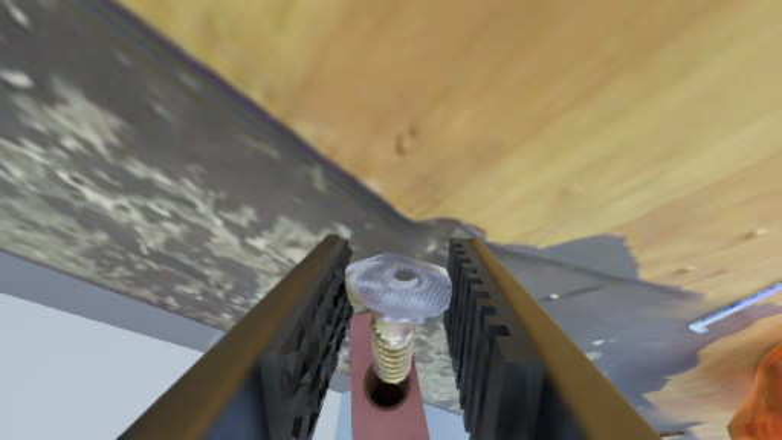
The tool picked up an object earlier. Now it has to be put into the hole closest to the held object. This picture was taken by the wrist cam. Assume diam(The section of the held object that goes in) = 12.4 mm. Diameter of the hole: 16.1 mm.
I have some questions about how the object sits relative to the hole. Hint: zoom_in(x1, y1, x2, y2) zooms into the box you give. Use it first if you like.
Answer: zoom_in(300, 220, 510, 430)
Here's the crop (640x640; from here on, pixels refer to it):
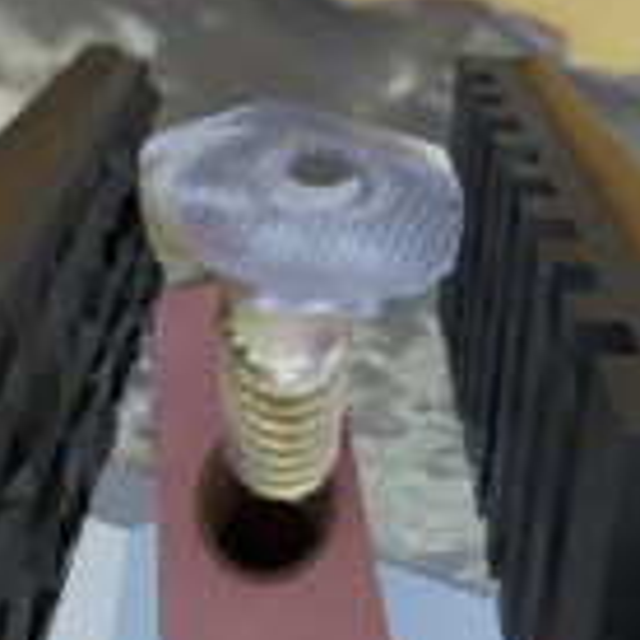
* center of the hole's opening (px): (266, 497)
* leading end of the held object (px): (282, 441)
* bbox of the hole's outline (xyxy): [204, 431, 328, 572]
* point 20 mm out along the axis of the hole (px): (263, 435)
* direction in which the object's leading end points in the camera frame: [0.00, 0.75, 0.66]
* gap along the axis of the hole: 2.26 cm
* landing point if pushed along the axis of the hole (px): (282, 511)
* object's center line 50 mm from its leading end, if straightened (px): (280, 153)
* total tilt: 0.6°
